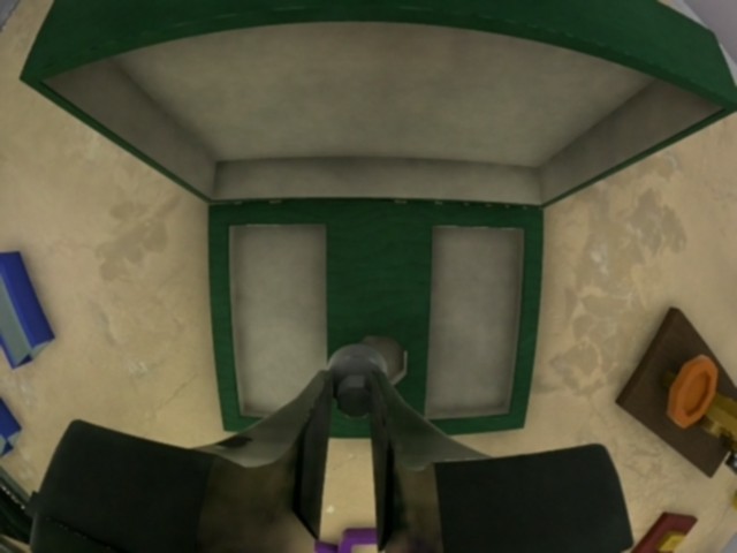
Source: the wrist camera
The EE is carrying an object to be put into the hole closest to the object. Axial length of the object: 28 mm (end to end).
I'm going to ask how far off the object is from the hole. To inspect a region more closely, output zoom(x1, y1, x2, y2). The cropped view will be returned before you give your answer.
zoom(270, 280, 430, 440)
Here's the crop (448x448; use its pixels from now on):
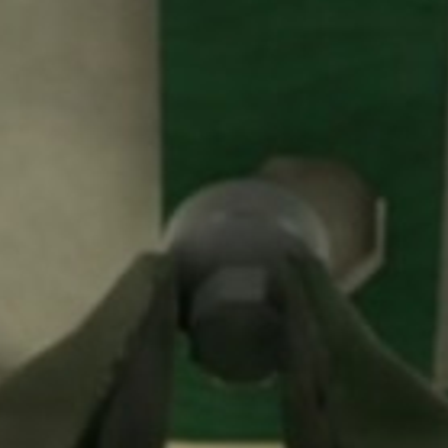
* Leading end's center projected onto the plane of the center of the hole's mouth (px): (246, 209)
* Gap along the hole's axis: 21 mm
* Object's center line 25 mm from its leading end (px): (242, 336)
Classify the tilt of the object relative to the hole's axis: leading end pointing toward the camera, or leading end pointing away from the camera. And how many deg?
Toward, 7°
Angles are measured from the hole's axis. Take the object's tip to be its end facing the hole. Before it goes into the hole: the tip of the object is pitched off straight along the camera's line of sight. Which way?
Toward the lens
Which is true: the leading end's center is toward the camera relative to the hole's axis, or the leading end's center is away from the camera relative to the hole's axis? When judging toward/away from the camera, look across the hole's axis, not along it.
Toward
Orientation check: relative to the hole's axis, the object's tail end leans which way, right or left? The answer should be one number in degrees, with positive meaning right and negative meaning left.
-1
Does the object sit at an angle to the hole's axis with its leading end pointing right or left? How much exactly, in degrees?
Right, 1°
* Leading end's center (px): (245, 251)
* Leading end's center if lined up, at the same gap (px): (309, 280)
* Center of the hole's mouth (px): (303, 236)
